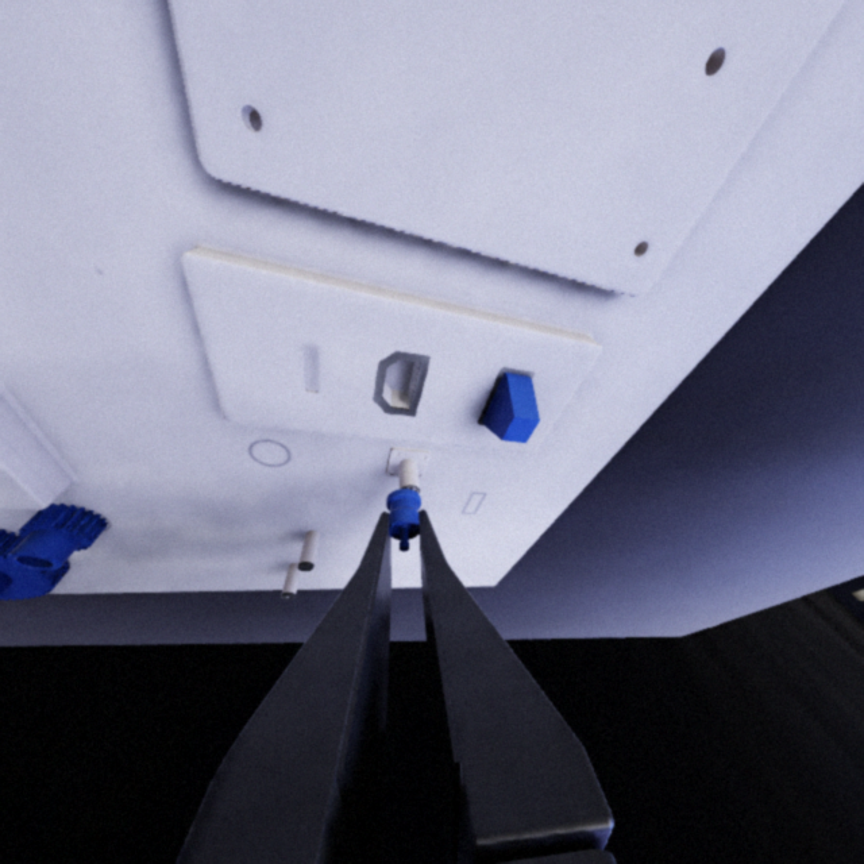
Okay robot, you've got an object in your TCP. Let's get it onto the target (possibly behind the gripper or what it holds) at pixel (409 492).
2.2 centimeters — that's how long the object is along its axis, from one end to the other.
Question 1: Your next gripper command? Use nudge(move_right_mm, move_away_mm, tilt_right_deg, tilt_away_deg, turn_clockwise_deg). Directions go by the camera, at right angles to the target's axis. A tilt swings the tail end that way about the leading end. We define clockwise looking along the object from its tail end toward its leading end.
nudge(2.5, -1.8, 2, 1, 0)

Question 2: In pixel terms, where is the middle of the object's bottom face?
[403, 498]

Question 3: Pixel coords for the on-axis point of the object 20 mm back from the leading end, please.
[404, 545]

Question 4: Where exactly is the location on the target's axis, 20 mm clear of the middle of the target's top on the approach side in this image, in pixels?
[412, 537]

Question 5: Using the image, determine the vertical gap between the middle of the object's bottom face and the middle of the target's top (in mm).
1.7 mm

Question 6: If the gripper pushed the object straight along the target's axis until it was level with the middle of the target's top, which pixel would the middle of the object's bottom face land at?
[403, 495]
